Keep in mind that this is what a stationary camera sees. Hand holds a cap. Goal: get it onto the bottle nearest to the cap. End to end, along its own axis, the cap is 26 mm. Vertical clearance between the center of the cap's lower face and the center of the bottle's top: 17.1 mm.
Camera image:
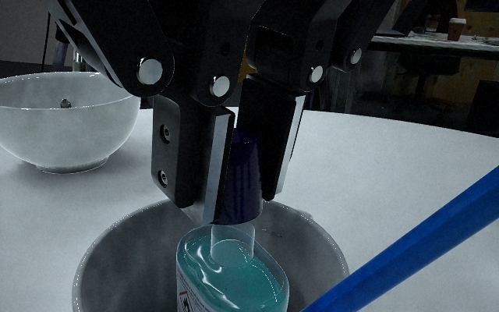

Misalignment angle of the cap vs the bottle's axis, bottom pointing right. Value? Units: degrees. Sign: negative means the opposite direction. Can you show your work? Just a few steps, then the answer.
Bottom at (229, 210)
10 mm back along its center line: (228, 182)
If it were straight, that would be at (230, 184)
The difference has a component of 2.8 px left
At about 3.03 px/mm, that's 2.8 / 3.03 = 0.9 mm
Its tail end leans asin(0.9 / 10) = 5° that way, so its bottom points right
So: 5
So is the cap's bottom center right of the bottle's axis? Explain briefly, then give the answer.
Bottom at (229, 210), bottle at (233, 252)
Gap along the axis ≈ 17.1 mm
Pushed straight on, it lands at (227, 251)
Its miss has a component of 5.2 px left
Scale that way ≈ 2.8 px/mm
Offset = 5.2 / 2.8 = 1.9 mm
So: no
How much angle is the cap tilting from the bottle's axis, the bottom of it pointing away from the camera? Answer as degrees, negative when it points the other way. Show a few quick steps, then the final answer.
If it were straight, the cap would be seen about 58° from end-on
It's seen about 65° from end-on
Its tail end leans 65 - 58 = 7° farther from the camera, so its bottom points closer to the camera
So: -7
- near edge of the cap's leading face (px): (228, 225)
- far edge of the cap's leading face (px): (230, 197)
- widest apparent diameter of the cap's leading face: 66 px
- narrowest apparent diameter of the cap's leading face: 28 px
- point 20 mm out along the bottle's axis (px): (235, 204)
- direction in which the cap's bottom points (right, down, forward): [0.03, 0.96, 0.29]
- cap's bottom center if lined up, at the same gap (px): (235, 211)
